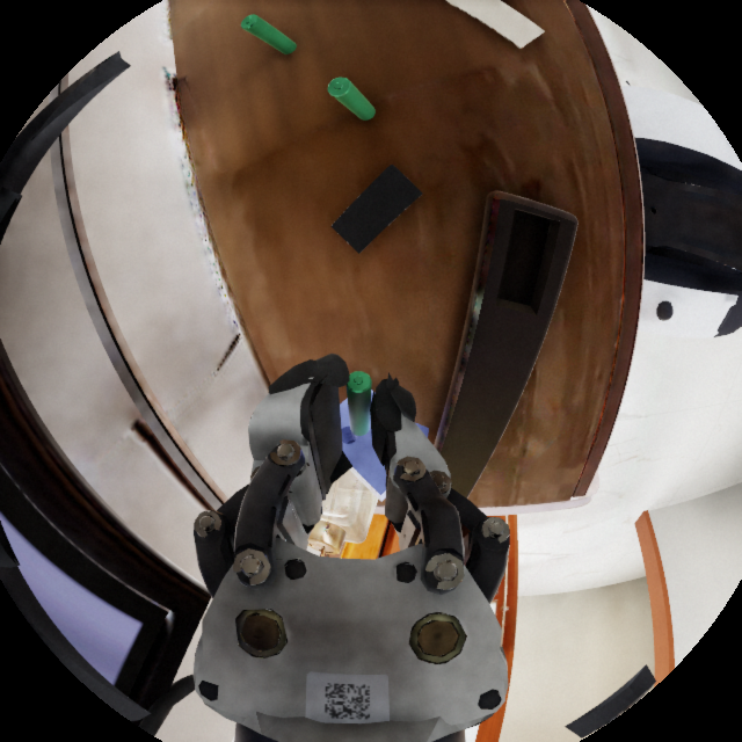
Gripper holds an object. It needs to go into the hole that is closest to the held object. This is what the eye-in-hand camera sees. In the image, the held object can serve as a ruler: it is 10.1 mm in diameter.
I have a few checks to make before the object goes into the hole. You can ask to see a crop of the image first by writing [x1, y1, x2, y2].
[310, 350, 430, 470]
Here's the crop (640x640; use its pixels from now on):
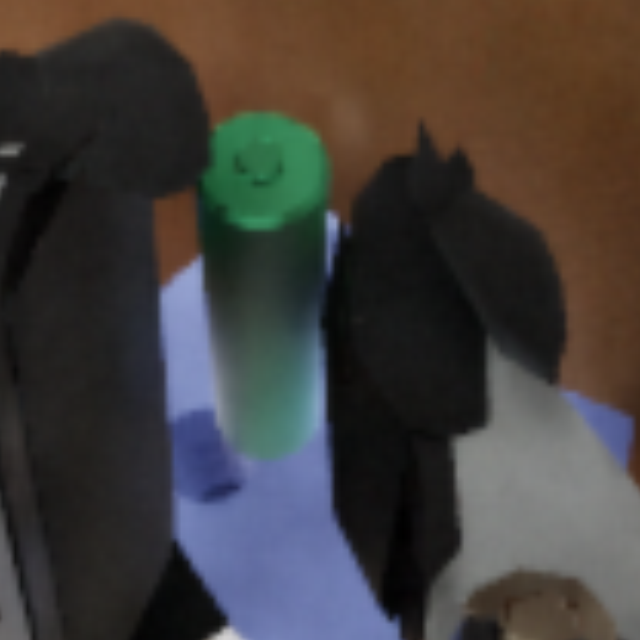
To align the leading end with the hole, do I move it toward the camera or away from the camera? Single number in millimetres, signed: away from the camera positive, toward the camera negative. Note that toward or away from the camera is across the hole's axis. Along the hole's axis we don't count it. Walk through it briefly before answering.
Leading end at (267, 414), hole at (205, 454)
Gap along the axis ≈ 18.3 mm
Pushed straight in, it lands at (281, 472)
Its miss has a component of 38.1 px toward the camera
Scale that way ≈ 8.71 px/mm
Offset = 38.1 / 8.71 = 4.4 mm
Answer: 4.4
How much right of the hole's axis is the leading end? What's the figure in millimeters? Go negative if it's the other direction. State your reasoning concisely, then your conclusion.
Leading end at (267, 414), hole at (205, 454)
Gap along the axis ≈ 18.3 mm
Pushed straight in, it lands at (281, 472)
Its miss has a component of 67.2 px right
Scale that way ≈ 9.18 px/mm
Offset = 67.2 / 9.18 = 7.3 mm
Answer: 7.3
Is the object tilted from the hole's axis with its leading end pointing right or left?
left
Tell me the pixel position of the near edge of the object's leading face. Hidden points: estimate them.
(282, 460)
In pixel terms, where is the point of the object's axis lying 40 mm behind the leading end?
(261, 194)
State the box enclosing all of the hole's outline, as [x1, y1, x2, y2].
[156, 408, 255, 502]
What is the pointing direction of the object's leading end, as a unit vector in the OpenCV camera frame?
[-0.02, 0.58, 0.82]
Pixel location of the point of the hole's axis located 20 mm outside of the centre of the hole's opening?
(182, 389)
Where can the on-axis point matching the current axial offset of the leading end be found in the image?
(184, 395)
